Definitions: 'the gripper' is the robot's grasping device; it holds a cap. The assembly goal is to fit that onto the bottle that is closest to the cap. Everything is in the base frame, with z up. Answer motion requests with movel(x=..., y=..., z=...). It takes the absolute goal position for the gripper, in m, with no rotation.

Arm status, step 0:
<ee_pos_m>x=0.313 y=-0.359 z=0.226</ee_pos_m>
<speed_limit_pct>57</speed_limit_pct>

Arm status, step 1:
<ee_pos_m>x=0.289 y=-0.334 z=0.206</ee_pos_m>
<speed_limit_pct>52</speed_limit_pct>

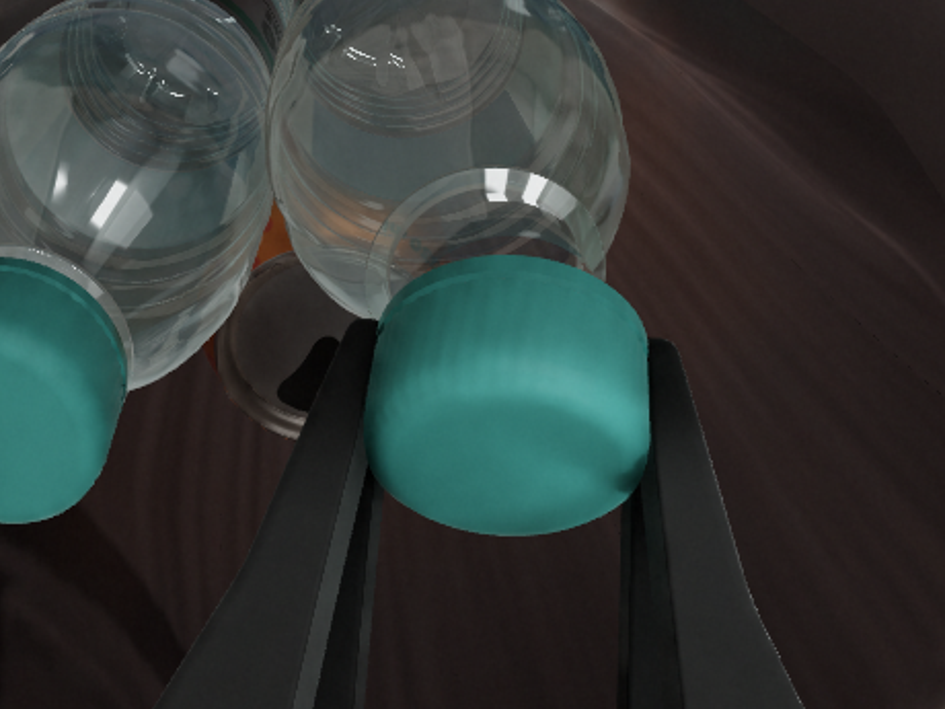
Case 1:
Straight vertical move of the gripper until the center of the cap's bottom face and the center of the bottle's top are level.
movel(x=0.289, y=-0.334, z=0.189)
